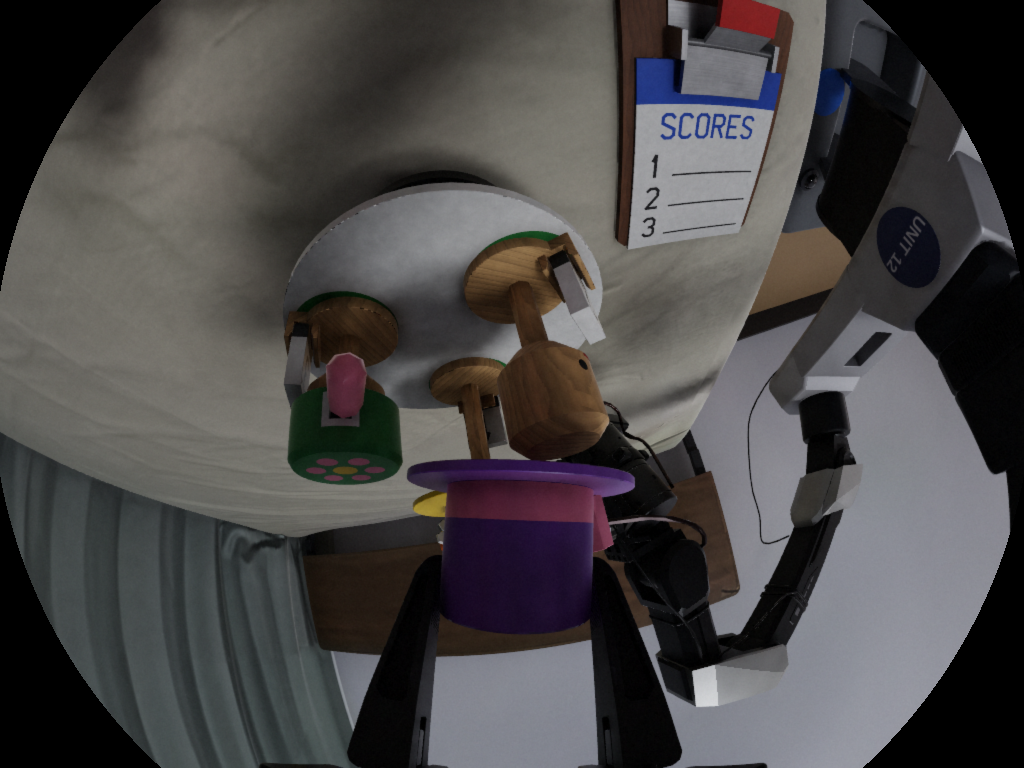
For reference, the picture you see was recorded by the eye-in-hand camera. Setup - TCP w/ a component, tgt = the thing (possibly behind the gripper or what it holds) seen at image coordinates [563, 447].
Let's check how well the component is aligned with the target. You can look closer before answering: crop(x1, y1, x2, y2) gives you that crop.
crop(340, 310, 680, 650)
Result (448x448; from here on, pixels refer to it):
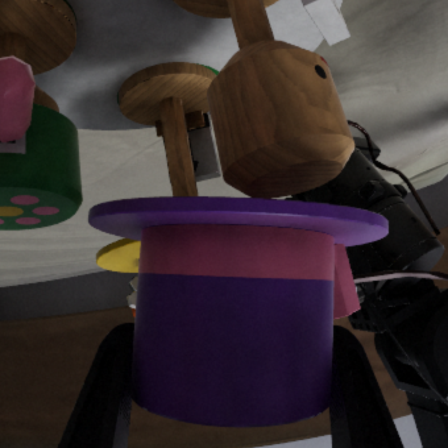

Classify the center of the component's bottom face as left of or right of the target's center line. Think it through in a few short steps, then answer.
Leading end at (238, 226), target at (294, 181)
Gap along the axis ≈ 10.3 mm
Pushed straight on, it lands at (230, 189)
Its miss has a component of 64.2 px left
Scale that way ≈ 3.71 px/mm
Offset = 64.2 / 3.71 = 17.3 mm
=> left

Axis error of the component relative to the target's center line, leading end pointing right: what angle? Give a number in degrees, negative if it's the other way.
+14

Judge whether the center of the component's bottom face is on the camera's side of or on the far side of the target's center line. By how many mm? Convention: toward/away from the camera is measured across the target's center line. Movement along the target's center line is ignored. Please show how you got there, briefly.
Leading end at (238, 226), target at (294, 181)
Gap along the axis ≈ 10.3 mm
Pushed straight on, it lands at (230, 189)
Its miss has a component of 6.4 px towards the camera
Scale that way ≈ 1.08 px/mm
Offset = 6.4 / 1.08 = 5.9 mm
=> camera's side, 5.9 mm

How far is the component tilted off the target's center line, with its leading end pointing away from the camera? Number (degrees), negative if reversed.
-4

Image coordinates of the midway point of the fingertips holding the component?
(232, 337)

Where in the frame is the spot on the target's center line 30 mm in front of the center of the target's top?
(321, 286)
